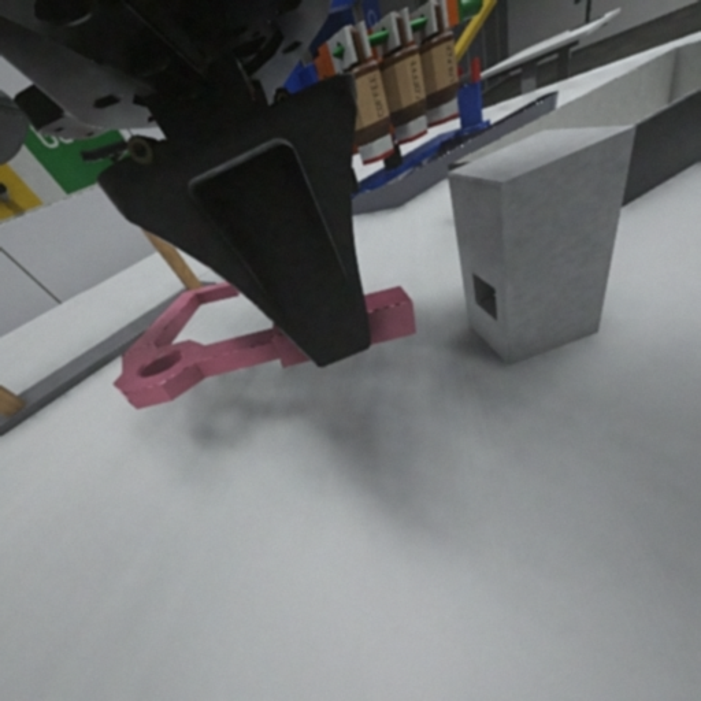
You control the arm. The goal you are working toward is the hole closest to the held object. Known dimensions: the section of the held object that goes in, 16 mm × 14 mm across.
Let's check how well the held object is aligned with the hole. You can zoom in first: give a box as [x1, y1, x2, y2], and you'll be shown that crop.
[320, 140, 550, 370]
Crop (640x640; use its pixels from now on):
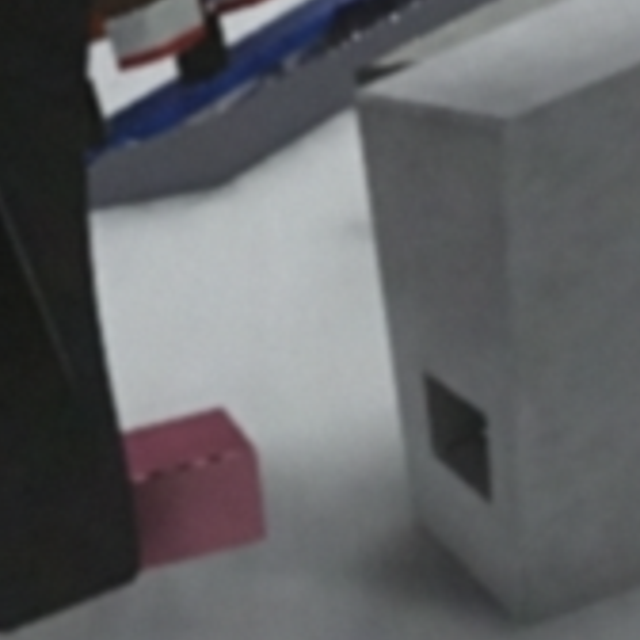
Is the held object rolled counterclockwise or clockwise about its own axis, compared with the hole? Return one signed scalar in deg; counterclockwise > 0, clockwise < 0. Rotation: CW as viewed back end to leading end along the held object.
+3.4
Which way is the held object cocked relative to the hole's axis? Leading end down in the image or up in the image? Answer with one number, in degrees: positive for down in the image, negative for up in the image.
+7.4
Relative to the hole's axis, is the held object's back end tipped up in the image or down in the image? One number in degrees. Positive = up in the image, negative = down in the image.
+7.4
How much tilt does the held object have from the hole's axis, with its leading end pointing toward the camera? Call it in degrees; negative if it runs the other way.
-4.2
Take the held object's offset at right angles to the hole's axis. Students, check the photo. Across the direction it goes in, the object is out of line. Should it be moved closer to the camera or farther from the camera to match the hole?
Farther
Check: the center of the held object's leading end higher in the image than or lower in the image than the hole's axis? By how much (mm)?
higher, 6.6 mm
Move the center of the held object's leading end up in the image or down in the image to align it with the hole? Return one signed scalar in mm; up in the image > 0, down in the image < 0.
-6.6
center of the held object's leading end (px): [244, 471]
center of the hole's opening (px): [456, 436]
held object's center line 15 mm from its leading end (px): [140, 497]
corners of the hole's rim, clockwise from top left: [422, 368], [486, 415], [492, 506], [432, 454]
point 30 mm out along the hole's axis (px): [256, 516]
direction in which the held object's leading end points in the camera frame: [0.97, -0.25, 0.00]
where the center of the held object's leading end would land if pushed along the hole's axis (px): [450, 388]
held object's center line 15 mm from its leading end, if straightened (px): [144, 511]
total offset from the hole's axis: 7.5 mm
